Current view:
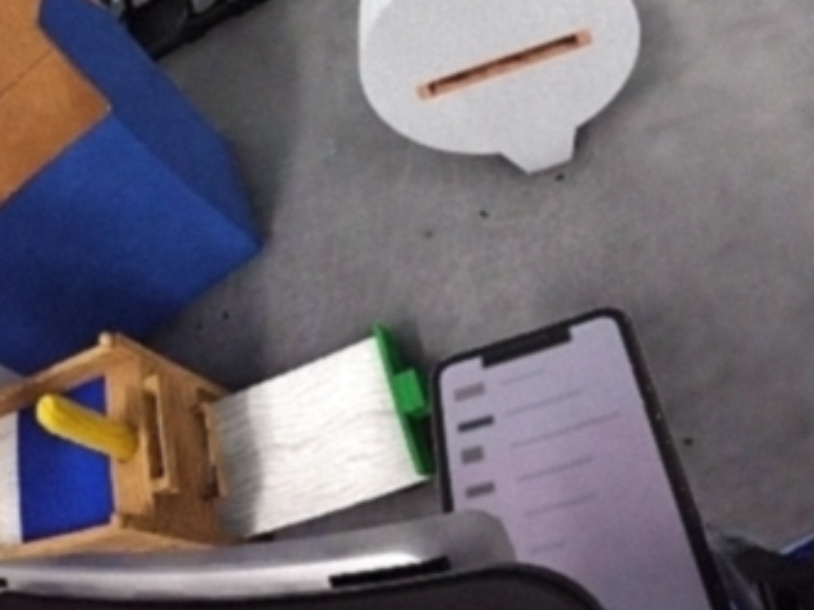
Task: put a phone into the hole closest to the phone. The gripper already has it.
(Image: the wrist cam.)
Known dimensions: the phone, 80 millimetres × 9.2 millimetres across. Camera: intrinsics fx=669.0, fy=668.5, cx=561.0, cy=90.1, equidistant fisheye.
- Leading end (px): [526, 336]
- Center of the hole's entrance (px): [503, 65]
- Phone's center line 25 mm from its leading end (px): [537, 391]
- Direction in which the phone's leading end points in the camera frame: [-0.19, -0.53, 0.82]
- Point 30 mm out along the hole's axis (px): [512, 108]
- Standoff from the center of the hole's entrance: 144.9 mm
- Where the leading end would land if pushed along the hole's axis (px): [473, 69]

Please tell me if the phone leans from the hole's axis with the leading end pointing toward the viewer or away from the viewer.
Away

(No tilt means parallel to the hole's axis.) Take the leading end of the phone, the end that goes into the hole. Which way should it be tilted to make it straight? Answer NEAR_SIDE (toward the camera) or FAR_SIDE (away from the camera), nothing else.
NEAR_SIDE

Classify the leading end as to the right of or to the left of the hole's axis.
Left

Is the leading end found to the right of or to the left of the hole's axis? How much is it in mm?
Left, 15.2 mm

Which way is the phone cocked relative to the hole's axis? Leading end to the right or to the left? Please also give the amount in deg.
0.0°
